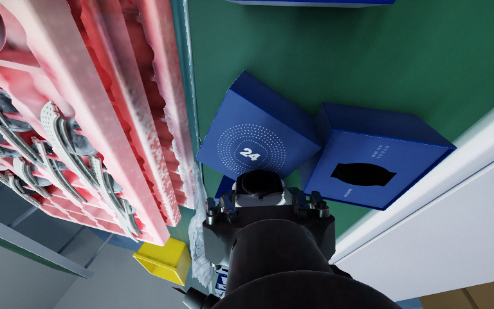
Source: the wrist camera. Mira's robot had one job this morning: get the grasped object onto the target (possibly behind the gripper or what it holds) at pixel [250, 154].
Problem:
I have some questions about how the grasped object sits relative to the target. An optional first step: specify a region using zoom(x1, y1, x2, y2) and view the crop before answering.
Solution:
zoom(160, 40, 390, 270)
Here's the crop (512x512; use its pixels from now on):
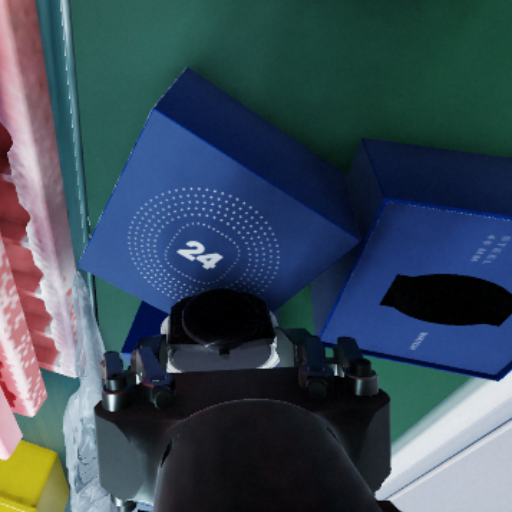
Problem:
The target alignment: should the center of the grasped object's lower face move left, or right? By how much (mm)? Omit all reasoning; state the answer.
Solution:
14 mm left
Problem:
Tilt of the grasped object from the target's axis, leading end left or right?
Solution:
Left
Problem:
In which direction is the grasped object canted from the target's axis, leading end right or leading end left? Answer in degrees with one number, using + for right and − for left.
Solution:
-13
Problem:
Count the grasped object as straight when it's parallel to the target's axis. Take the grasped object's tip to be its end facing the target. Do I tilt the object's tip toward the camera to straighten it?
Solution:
Yes.
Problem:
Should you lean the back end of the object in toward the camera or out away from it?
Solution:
away
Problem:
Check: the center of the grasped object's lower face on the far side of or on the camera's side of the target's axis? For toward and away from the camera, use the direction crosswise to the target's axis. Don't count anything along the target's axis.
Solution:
Far side
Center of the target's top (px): (201, 255)
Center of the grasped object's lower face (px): (216, 291)
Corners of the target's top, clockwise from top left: (152, 106), (363, 240), (231, 347), (76, 266)
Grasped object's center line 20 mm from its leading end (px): (219, 315)
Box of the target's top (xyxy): [76, 106, 363, 347]
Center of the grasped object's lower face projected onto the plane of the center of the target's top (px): (218, 283)
